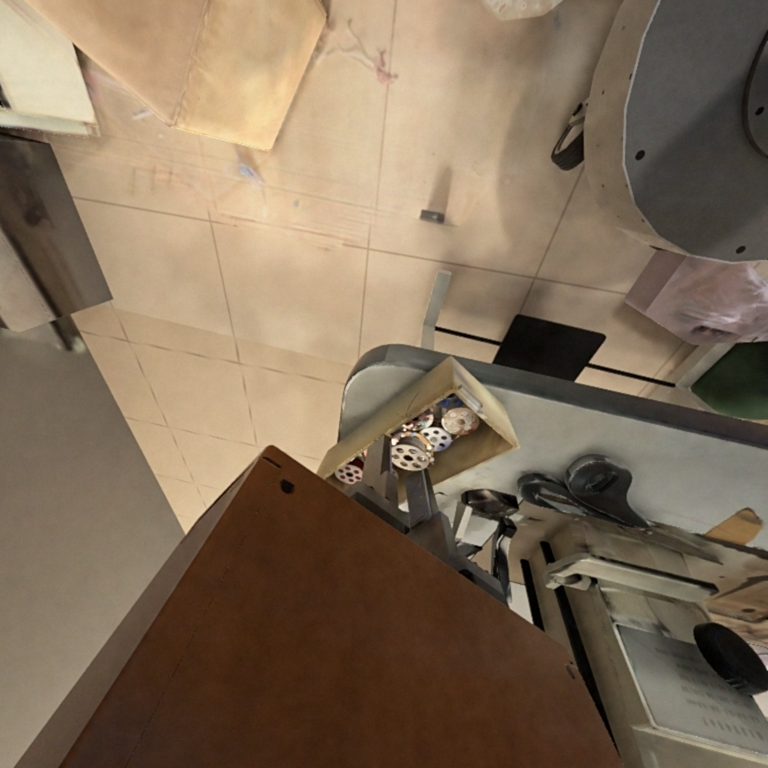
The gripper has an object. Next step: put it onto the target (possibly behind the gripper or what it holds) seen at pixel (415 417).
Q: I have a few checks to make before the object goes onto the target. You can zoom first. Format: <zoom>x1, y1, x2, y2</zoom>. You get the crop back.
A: <zoom>360, 370, 470, 480</zoom>
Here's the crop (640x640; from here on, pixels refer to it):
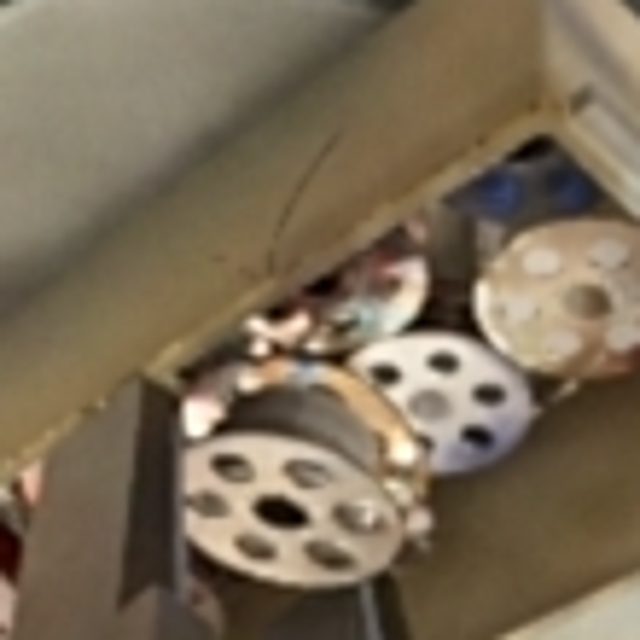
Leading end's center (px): (299, 430)
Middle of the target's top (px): (320, 276)
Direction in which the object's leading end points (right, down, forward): [0.27, -0.64, 0.72]
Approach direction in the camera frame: [0.16, -0.57, 0.80]
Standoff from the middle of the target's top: 27.8 mm
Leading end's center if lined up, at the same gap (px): (303, 443)
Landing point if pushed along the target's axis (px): (317, 264)
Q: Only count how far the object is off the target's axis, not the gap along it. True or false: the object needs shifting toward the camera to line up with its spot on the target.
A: False
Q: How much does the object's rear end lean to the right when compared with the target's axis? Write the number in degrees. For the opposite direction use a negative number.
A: -6
